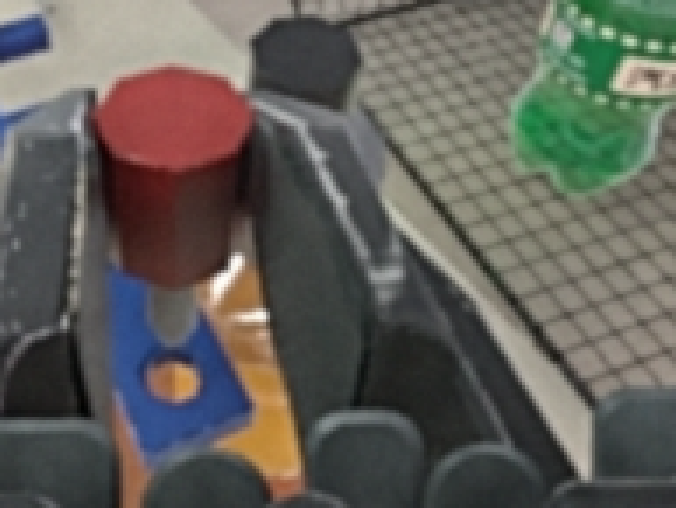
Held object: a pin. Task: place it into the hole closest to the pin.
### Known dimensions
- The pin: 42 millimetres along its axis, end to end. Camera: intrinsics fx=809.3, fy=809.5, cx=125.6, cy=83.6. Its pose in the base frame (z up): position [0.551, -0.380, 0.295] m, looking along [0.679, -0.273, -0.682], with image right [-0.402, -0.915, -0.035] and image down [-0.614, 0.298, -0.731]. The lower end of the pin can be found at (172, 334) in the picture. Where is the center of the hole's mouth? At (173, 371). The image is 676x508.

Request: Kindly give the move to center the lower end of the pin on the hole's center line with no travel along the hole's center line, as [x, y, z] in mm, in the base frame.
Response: [0.0, -0.2, 0.0]
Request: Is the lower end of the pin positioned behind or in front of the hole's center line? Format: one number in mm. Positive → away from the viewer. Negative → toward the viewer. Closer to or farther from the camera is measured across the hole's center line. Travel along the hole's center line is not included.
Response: 0
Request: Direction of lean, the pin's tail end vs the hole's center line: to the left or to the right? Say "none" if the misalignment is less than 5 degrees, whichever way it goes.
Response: none
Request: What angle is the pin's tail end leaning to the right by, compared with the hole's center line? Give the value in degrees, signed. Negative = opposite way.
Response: 0
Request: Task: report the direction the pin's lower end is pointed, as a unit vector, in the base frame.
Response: [-0.07, 0.03, -1.00]
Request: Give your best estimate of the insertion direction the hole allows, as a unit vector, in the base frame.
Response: [0.00, 0.00, -1.00]
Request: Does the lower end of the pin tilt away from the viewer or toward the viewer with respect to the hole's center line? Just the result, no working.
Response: toward
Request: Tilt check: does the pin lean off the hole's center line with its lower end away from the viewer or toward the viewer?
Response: toward
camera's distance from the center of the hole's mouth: 13.2 cm
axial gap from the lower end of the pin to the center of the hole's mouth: 11 mm
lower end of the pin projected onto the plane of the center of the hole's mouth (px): (172, 372)
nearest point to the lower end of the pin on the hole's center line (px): (173, 333)
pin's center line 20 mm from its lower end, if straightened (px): (173, 252)
